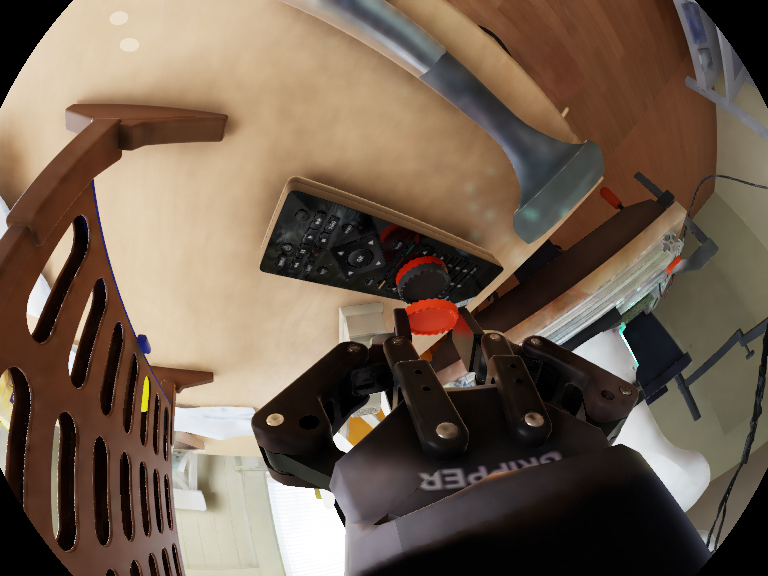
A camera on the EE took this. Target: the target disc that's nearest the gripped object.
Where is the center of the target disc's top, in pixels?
x=425, y=288
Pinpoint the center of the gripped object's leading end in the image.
x=430, y=313
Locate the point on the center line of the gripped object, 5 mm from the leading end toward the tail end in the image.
x=430, y=321
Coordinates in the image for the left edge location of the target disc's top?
x=400, y=299
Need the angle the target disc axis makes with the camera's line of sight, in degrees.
55 deg
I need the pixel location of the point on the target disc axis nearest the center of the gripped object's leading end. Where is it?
x=435, y=311
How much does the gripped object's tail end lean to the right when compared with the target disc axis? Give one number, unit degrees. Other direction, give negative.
-13
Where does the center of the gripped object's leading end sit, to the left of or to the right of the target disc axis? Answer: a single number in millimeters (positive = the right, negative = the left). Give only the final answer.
-3.3
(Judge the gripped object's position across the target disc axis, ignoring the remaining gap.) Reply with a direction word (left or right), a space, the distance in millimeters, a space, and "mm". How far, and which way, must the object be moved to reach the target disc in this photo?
right 3.3 mm
